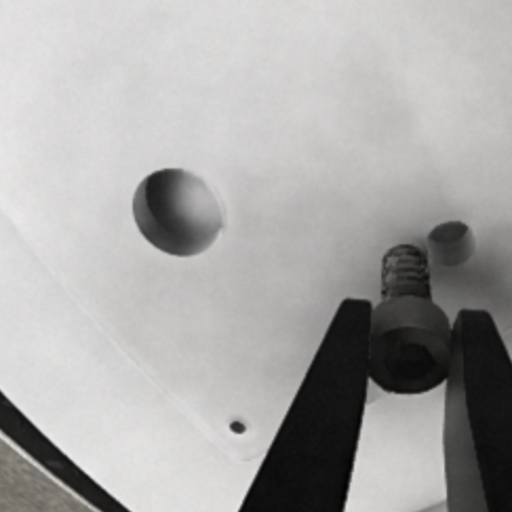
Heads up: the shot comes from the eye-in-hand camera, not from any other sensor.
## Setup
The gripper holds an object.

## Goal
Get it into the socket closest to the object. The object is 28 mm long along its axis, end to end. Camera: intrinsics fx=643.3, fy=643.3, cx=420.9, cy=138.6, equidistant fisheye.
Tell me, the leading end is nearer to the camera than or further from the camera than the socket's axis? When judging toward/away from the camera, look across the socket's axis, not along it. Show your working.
Leading end at (404, 262), socket at (451, 244)
Gap along the axis ≈ 2.3 mm
Pushed straight in, it lands at (403, 256)
Its miss has a component of 4.0 px further from the camera
Scale that way ≈ 4.89 px/mm
Offset = 4.0 / 4.89 = 0.8 mm
Answer: Further
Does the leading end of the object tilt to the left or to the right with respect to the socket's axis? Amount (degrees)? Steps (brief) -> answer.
Leading end at (404, 262)
20 mm back along its center line: (407, 328)
If it were straight, that would be at (410, 325)
The difference has a component of 3.6 px to the left
At about 6.67 px/mm, that's 3.6 / 6.67 = 0.5 mm
Its tail end leans asin(0.5 / 20) = 1° that way, so its leading end points to the right
Answer: Right, 1°
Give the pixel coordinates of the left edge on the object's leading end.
(381, 265)
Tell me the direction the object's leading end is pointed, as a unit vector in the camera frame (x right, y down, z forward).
[-0.05, -0.33, 0.94]
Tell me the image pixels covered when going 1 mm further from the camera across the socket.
4.9
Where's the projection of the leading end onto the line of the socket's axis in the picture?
(453, 250)
